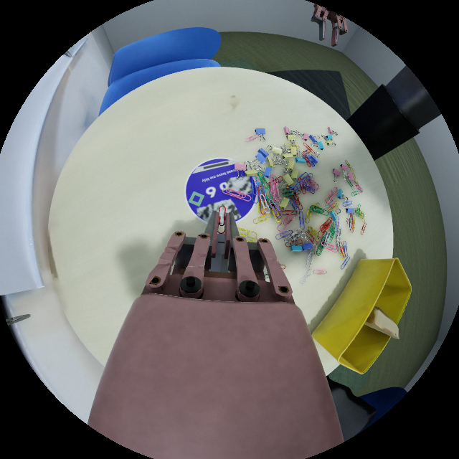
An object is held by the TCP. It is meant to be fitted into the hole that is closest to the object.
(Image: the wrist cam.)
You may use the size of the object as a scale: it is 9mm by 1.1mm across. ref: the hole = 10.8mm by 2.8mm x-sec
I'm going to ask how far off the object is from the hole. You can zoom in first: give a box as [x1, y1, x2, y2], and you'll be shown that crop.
[170, 160, 270, 260]
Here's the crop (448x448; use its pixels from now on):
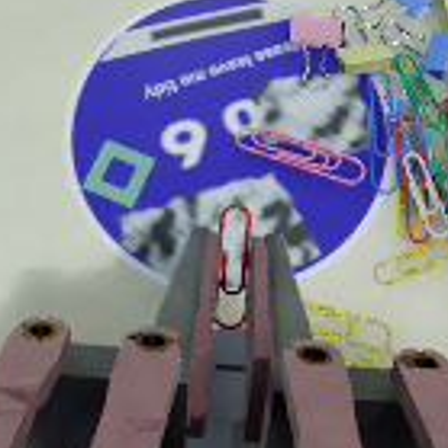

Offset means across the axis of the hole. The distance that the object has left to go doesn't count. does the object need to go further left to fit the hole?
no

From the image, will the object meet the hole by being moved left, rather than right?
No

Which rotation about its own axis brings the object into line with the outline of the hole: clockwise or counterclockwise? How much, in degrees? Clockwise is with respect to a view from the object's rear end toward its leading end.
Unclear from this view: probably between 34 deg clockwise and 8 deg counterclockwise. I'd look again from closer, or from another side.

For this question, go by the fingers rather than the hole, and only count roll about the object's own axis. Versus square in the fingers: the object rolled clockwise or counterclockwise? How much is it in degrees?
Hard to tell from this view: somewhere between 22 deg clockwise and 19 deg counterclockwise. I'd look again from closer, or from another side.

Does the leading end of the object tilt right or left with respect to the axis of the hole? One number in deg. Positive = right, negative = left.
0

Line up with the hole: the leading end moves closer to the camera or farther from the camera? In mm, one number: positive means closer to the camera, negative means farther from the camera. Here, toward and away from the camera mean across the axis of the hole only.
1.6

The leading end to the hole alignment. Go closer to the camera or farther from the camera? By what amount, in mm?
Closer, 1.6 mm

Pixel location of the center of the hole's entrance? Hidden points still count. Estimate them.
[235, 368]

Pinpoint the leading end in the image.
[228, 329]

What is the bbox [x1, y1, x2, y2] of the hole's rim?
[214, 363, 256, 372]

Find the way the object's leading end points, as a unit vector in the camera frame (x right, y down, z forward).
[-0.10, 0.89, 0.45]

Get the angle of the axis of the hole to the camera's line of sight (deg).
58 deg

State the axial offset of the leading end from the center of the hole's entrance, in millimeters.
10.5 mm

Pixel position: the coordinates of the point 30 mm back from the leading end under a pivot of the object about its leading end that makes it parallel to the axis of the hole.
[239, 218]
